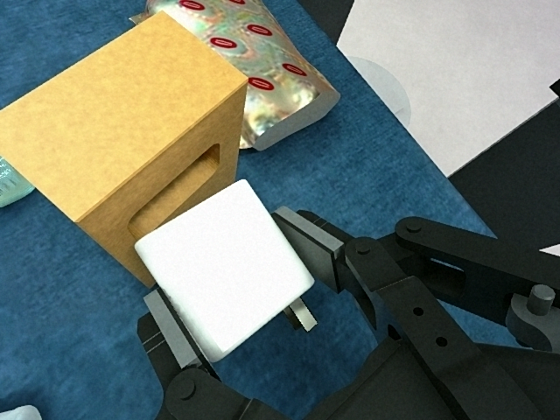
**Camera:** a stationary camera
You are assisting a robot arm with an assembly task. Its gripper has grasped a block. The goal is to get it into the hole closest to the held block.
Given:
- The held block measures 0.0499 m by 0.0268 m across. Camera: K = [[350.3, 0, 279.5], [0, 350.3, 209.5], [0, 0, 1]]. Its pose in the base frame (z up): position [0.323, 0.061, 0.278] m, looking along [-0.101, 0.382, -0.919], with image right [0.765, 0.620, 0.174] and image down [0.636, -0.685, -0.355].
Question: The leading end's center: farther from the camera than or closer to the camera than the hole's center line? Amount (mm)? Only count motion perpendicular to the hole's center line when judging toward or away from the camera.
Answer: 3.7 mm closer
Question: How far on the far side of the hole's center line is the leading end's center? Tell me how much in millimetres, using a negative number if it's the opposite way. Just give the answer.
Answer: -3.7
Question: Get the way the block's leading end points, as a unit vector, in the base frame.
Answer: [-0.96, 0.23, 0.16]
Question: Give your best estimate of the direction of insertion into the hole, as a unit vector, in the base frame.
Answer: [-1.00, 0.00, 0.00]
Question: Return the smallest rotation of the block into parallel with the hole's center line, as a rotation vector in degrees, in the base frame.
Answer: [0, -9, 13]
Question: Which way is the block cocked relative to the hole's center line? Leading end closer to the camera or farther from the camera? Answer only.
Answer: Closer
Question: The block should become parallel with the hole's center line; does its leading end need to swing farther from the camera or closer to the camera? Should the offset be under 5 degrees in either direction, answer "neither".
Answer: Farther
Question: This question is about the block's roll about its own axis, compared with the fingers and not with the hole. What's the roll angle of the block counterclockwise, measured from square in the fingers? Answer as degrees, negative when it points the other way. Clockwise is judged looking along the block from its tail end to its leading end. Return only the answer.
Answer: -1
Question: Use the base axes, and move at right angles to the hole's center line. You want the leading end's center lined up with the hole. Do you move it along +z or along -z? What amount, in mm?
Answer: 2.8 mm -z
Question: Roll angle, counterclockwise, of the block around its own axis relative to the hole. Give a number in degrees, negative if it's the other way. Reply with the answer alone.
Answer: -1
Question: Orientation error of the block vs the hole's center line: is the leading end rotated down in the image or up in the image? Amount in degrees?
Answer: 15 degrees up
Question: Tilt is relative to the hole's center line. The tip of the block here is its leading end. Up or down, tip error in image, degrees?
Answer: Up 15°
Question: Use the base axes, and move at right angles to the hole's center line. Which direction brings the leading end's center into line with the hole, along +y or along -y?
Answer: +y
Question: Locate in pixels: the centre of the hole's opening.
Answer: (178, 192)
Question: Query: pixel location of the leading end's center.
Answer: (191, 214)
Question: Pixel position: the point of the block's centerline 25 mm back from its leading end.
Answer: (225, 265)
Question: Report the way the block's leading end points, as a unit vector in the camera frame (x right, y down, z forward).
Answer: [-0.57, -0.82, 0.04]
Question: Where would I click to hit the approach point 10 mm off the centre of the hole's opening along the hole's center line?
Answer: (196, 207)
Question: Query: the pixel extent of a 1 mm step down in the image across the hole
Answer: 2.4
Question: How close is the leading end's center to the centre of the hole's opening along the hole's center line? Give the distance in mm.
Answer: 11.8 mm
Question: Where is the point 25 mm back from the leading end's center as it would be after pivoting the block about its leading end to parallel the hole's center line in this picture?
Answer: (237, 254)
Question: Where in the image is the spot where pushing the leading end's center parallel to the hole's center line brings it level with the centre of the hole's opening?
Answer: (170, 196)
